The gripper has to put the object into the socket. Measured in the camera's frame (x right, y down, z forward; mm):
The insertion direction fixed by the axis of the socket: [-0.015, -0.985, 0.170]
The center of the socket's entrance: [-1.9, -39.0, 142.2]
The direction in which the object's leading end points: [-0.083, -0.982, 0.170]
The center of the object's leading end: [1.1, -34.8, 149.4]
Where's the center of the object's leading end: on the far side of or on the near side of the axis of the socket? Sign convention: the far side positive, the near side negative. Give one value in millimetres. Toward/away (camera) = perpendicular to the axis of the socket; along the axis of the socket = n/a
7.8

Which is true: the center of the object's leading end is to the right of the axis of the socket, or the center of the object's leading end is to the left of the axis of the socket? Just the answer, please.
right

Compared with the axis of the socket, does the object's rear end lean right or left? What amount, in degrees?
right, 4°

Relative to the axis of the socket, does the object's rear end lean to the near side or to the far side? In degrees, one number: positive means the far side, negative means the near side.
0
